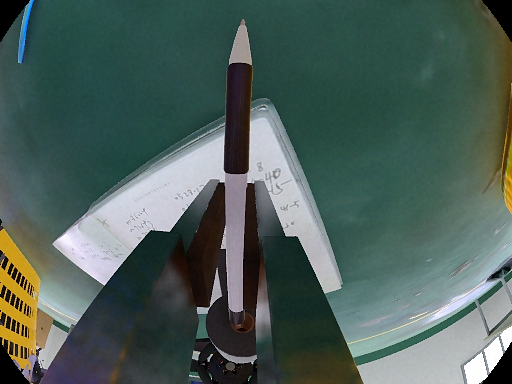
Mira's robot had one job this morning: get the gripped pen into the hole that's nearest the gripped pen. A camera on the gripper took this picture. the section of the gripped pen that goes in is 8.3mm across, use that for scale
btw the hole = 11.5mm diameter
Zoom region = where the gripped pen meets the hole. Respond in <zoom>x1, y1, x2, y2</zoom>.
<zoom>190, 270, 290, 370</zoom>
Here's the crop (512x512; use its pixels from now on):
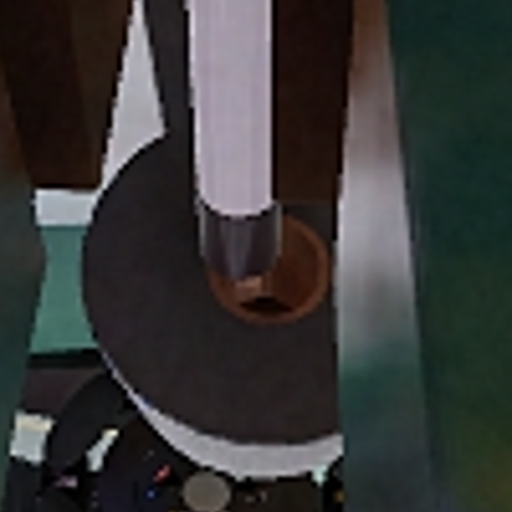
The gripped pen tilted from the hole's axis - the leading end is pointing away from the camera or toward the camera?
toward
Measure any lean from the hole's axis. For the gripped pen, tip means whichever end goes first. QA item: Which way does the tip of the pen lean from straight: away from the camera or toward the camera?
The tip leans 21.2° toward the camera.
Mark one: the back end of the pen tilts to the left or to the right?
left
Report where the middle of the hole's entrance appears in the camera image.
[269, 268]
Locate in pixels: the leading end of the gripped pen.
[240, 256]
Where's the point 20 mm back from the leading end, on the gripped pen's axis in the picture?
[237, 133]
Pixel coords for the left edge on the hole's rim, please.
[217, 265]
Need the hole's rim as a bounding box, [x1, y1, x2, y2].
[217, 222, 320, 315]
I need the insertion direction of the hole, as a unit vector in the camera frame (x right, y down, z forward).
[-0.08, 0.78, 0.62]
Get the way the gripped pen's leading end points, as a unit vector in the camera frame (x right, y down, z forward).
[-0.04, 0.96, 0.29]
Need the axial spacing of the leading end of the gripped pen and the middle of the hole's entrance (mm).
7.0
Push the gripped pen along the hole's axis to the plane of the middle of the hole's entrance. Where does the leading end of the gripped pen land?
[241, 272]
